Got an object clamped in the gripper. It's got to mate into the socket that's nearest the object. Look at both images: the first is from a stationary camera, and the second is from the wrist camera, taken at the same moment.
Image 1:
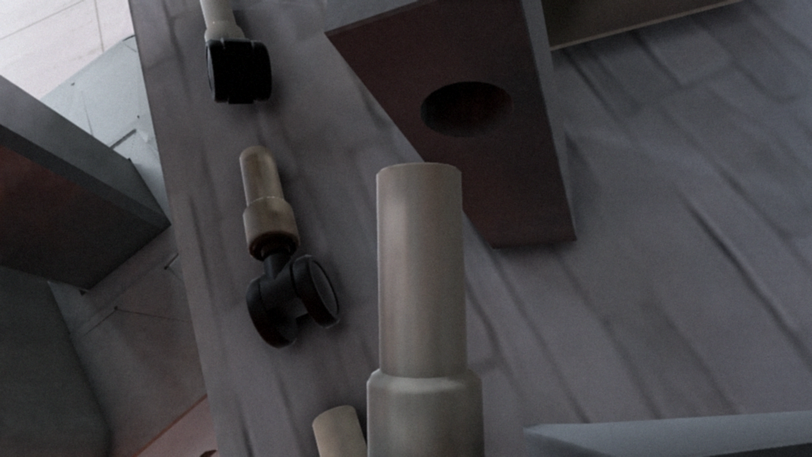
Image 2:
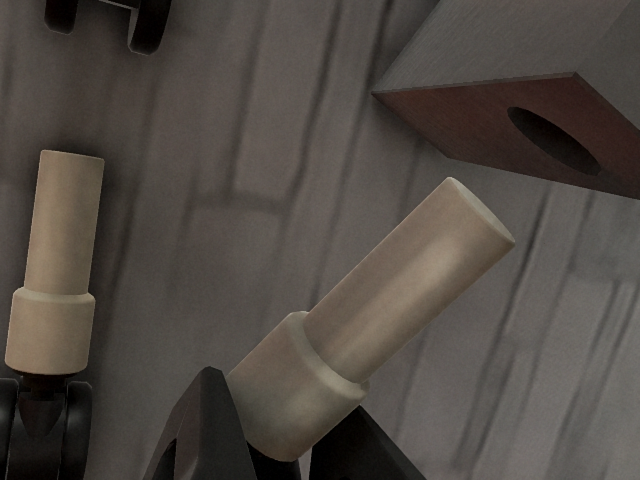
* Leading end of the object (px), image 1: (418, 172)
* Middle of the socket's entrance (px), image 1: (466, 112)
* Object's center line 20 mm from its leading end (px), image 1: (421, 279)
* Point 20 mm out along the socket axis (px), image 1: (468, 196)
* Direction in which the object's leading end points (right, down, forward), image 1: [-0.02, -0.99, 0.10]
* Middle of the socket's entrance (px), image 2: (553, 141)
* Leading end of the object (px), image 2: (483, 209)
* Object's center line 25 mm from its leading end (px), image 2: (377, 308)
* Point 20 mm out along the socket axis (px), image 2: (483, 230)
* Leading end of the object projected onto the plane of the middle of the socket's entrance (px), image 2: (553, 119)
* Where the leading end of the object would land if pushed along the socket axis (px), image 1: (419, 90)
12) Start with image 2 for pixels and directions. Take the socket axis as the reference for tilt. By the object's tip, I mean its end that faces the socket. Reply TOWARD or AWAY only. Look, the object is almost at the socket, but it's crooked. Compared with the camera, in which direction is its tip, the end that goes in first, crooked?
TOWARD
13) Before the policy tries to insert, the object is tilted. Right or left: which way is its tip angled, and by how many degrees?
Right, 8.8 degrees
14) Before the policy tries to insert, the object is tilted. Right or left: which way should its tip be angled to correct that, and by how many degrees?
Left, 8.8 degrees
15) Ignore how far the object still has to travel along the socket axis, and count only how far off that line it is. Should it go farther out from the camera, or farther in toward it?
Farther out from the camera, 12.1 mm.
